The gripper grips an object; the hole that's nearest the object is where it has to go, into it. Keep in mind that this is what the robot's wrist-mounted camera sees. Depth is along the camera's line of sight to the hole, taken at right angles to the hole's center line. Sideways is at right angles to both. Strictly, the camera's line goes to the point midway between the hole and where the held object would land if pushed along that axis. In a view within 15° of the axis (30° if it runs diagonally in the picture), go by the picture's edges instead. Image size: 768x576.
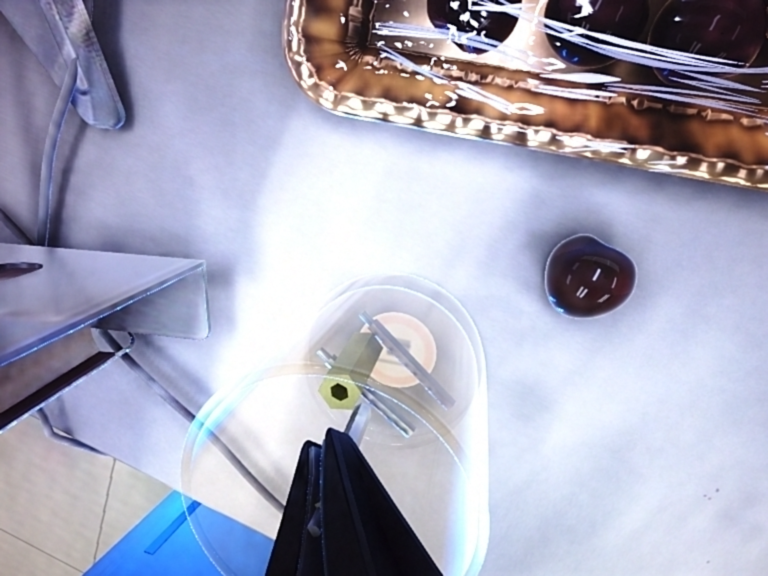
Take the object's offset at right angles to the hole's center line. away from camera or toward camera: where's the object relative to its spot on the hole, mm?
toward camera, 5.4 mm

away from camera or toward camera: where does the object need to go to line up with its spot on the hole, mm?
away from camera, 5.4 mm

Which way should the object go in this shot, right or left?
It should go left.

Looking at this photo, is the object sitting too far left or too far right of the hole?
It's sitting too far right.

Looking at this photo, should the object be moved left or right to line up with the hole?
It should be moved left.
